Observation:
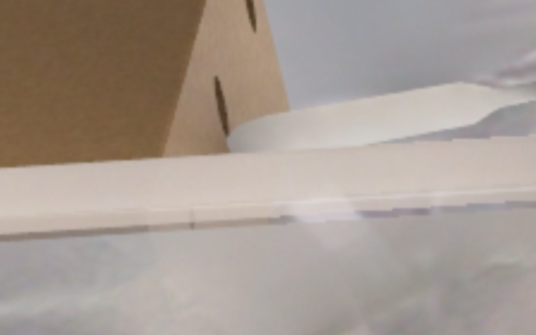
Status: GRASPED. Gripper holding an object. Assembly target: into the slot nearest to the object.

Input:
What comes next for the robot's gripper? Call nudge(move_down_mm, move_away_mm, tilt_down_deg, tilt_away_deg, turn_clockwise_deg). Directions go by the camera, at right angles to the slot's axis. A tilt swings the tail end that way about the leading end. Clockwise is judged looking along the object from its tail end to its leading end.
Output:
nudge(-5.1, -1.3, 8, -2, 0)
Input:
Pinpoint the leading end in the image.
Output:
[228, 146]
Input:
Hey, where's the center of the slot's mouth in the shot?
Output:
[221, 106]
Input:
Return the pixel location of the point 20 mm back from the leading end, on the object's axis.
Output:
[381, 118]
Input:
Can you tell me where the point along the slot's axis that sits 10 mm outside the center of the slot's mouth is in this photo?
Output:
[298, 103]
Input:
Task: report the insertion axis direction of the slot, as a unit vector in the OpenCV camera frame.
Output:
[-0.95, 0.05, 0.31]
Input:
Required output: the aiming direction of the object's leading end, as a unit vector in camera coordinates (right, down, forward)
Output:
[-0.94, 0.18, 0.27]
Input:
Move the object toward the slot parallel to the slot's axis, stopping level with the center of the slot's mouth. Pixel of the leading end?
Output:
[225, 146]
